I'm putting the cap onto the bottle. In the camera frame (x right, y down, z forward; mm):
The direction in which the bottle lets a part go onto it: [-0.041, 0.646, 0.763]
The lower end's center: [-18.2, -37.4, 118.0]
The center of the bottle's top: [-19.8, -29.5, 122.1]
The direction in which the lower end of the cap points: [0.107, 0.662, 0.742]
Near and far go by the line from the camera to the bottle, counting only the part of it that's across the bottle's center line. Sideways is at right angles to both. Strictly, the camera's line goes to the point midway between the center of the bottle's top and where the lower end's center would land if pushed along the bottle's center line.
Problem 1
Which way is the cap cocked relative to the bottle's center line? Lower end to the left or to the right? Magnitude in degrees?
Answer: right, 8°
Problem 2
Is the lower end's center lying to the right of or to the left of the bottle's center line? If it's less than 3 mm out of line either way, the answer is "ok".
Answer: ok
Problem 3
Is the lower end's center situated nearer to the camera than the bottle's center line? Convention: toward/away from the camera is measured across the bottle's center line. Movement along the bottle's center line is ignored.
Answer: no
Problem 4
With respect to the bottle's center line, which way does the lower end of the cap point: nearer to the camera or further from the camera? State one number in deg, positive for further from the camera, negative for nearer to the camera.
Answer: -3
